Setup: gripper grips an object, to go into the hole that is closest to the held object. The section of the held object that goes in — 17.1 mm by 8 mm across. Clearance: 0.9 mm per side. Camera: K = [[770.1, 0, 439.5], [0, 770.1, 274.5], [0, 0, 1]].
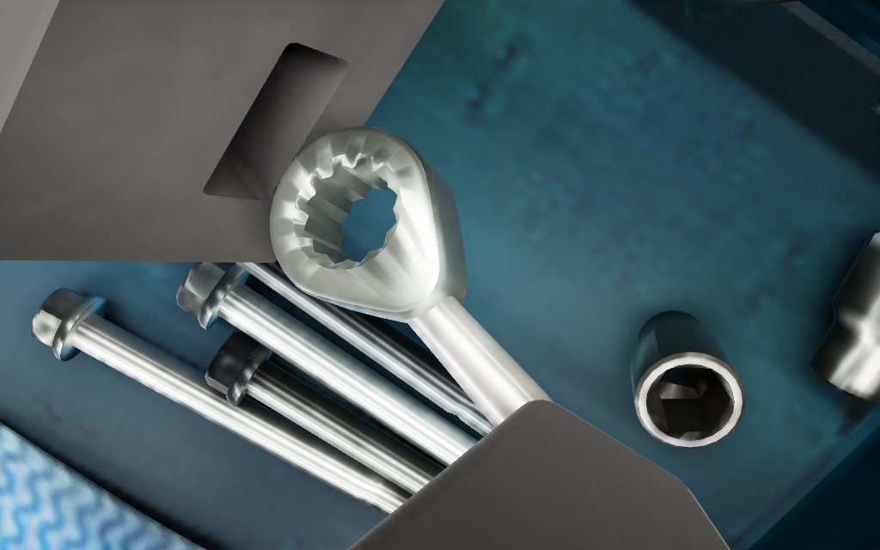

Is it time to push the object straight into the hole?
Not yet. Twist the object 16° counterclockwise, as seen from its rear end. Then slide it straight in.

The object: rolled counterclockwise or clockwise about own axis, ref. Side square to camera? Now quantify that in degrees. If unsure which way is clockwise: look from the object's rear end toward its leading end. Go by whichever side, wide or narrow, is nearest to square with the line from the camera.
counterclockwise, 9°
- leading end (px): (315, 167)
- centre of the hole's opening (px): (277, 128)
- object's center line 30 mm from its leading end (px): (511, 381)
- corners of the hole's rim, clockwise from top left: (289, 40), (353, 63), (267, 201), (199, 194)
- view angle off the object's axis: 55°
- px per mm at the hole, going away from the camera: 6.2
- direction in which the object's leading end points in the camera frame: [-0.63, -0.67, 0.39]

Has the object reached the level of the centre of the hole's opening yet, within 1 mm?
no
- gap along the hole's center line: 6.8 mm
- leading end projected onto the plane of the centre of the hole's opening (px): (278, 127)
